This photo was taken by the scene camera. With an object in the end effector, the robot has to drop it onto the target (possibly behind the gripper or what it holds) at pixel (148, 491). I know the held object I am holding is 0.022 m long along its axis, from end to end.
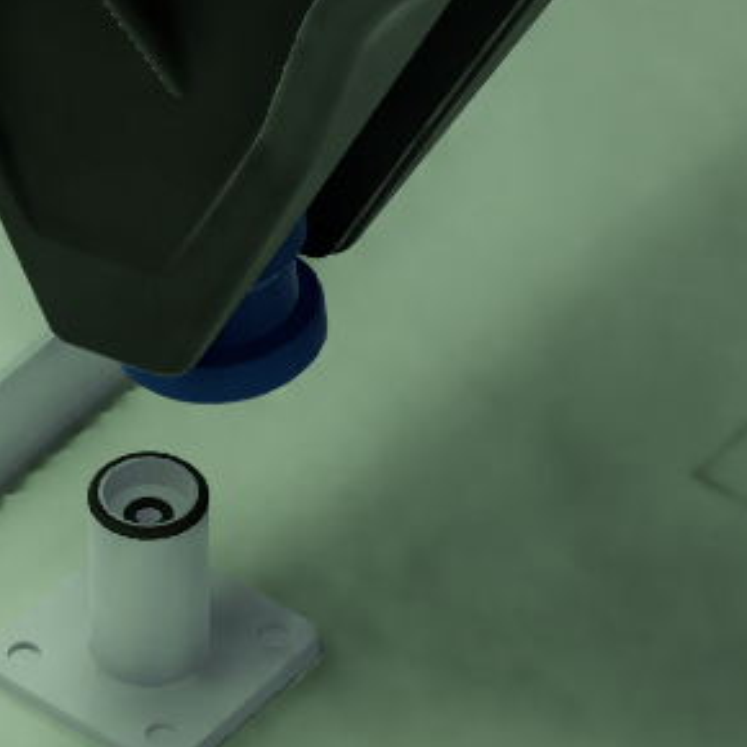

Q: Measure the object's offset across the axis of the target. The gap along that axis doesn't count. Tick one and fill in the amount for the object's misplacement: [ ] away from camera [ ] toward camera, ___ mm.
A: Away from camera, 5.8 mm

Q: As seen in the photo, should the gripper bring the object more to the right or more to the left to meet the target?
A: It should bring it more to the left.

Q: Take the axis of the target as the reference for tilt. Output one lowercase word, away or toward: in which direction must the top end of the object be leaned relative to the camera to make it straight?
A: toward

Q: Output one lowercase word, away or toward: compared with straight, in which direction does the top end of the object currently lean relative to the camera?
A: away

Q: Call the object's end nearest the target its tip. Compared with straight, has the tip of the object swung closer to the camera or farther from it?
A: closer

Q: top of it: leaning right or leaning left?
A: left

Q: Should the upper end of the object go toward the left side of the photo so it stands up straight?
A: No
